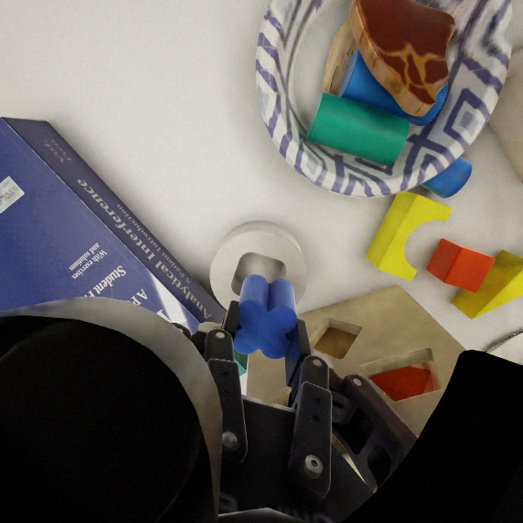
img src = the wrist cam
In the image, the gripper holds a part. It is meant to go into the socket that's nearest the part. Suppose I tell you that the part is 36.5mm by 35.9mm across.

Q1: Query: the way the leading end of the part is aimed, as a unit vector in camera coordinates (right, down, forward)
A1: [0.04, -0.33, 0.94]
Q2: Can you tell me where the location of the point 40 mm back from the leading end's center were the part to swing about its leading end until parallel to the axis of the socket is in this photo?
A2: (266,331)
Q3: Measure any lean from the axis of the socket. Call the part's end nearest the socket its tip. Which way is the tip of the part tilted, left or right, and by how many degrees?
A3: Right, 2 degrees
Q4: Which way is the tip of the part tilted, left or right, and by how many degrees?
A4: Right, 2 degrees
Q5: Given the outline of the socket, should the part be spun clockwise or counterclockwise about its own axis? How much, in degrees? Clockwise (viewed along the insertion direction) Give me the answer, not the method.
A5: clockwise, 8 degrees
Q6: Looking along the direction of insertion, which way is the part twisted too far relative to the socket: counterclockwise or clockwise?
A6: counterclockwise
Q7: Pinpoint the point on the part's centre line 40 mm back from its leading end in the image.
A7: (263,330)
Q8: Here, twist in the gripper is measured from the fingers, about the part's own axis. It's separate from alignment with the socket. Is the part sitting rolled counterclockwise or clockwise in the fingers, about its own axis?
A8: counterclockwise
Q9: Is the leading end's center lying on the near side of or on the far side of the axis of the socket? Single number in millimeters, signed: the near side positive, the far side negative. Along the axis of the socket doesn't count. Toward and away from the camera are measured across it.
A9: -8
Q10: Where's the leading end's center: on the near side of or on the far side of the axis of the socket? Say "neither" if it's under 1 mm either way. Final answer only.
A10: far side
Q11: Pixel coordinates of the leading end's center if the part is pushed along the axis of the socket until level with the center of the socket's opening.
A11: (265,288)
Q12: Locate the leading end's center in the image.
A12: (265,300)
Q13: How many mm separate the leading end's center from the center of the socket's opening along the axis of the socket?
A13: 19 mm
